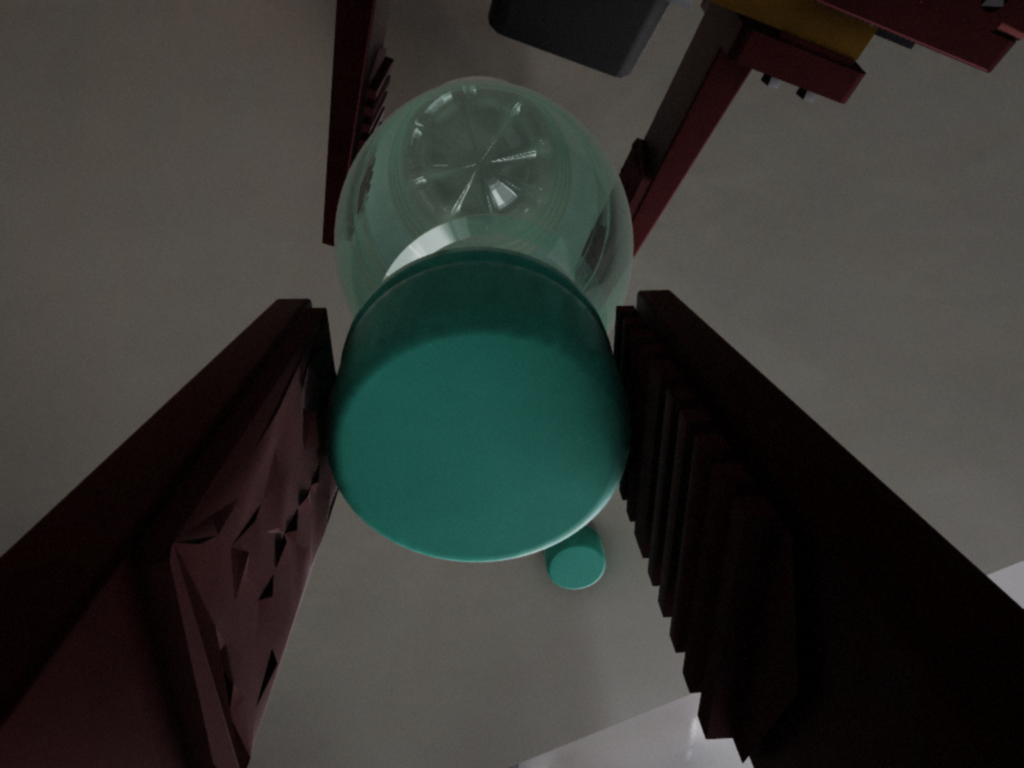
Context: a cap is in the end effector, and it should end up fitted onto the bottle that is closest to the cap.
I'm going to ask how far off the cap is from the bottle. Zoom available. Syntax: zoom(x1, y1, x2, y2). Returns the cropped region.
zoom(340, 160, 750, 570)
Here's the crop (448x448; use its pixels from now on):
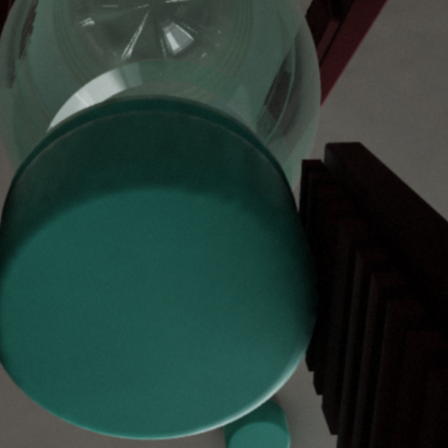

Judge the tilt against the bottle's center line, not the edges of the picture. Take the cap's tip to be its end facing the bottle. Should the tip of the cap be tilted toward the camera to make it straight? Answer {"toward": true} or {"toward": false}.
{"toward": false}

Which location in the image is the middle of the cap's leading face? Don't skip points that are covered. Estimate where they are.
(151, 234)

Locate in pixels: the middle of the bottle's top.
(164, 191)

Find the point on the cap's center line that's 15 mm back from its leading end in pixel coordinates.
(153, 311)

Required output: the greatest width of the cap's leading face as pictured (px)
291 px

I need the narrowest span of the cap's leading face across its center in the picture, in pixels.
251 px

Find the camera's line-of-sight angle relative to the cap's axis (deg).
30 deg

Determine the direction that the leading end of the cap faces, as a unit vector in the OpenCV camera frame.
[-0.06, -0.52, 0.86]

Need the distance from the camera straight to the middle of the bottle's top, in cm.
9.4 cm

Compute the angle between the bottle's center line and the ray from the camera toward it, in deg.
21 deg

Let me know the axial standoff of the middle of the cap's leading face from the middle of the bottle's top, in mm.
12 mm

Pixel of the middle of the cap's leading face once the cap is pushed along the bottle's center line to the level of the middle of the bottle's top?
(150, 194)

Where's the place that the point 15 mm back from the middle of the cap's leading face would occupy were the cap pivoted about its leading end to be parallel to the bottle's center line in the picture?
(152, 299)

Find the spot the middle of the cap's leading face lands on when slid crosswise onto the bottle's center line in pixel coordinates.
(167, 231)

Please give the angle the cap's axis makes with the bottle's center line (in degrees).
5 deg

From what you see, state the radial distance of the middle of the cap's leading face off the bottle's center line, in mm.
2 mm
